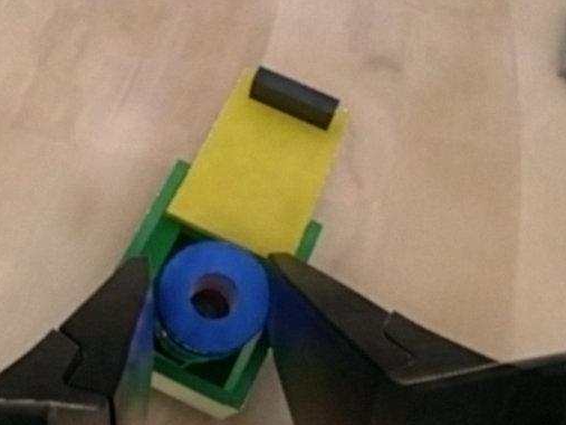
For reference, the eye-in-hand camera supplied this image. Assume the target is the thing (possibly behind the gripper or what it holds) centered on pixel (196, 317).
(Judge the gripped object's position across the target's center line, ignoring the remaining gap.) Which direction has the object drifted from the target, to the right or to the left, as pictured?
It has drifted to the right.
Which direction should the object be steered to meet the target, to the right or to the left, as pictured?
It should be steered to the left.
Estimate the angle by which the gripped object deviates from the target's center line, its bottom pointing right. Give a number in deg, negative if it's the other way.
1
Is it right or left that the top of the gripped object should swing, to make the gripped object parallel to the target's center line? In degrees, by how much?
Right, 1°
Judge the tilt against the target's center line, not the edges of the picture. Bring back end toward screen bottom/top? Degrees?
Toward screen top, 4°
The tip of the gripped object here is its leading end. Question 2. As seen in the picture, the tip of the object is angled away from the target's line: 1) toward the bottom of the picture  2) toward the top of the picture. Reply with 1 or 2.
2
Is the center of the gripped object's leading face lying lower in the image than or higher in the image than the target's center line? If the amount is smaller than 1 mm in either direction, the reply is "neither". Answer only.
Lower
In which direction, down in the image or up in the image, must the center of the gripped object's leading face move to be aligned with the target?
Up
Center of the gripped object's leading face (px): [208, 309]
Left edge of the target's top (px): [154, 318]
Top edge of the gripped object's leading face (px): [207, 260]
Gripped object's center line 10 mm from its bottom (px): [212, 300]
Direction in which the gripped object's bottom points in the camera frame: [0.02, 0.42, 0.91]
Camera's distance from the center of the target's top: 13.0 cm
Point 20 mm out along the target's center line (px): [203, 295]
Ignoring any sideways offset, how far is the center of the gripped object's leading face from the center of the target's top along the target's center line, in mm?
Can't tell exactly when looking along the axis: roughly 6 to 20 mm. A look from the side would help.
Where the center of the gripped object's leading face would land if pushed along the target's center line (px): [202, 327]
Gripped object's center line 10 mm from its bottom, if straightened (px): [213, 296]
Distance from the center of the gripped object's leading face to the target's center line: 2.6 mm
